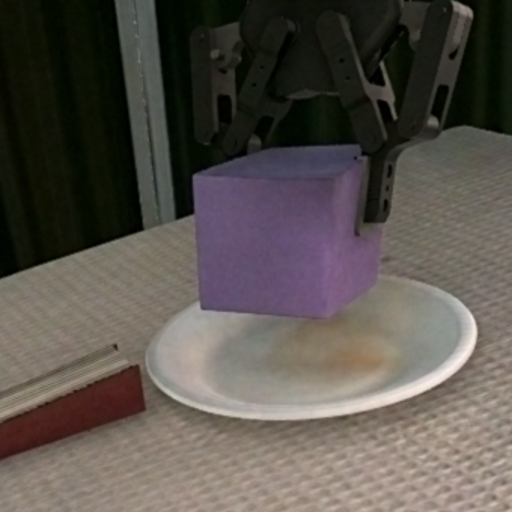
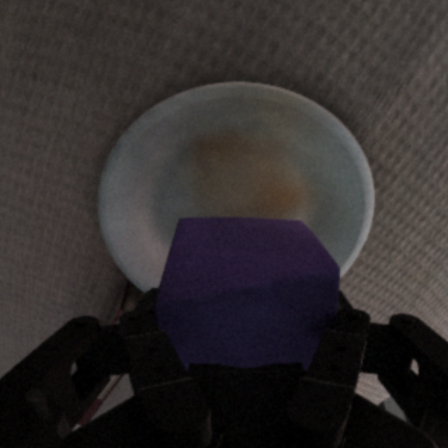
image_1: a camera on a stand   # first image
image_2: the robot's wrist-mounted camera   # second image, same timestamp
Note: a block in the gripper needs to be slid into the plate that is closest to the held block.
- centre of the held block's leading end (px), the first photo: (290, 297)
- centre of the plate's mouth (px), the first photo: (298, 336)
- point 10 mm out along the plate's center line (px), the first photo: (297, 320)
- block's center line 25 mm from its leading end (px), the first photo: (289, 250)
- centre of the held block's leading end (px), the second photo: (238, 272)
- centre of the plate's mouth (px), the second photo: (233, 228)
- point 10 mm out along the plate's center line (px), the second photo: (234, 238)
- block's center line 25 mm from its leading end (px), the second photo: (239, 301)
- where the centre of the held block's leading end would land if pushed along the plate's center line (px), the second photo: (236, 242)
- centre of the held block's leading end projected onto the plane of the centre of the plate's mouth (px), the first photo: (292, 345)

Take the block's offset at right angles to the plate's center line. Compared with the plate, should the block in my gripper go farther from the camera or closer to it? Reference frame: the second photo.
It should go closer to the camera.

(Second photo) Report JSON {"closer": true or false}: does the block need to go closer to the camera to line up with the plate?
{"closer": true}

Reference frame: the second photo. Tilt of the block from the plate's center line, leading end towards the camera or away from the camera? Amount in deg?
6° away

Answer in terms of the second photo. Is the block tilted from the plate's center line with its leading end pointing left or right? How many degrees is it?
1° right

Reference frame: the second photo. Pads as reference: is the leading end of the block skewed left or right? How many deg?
1° left
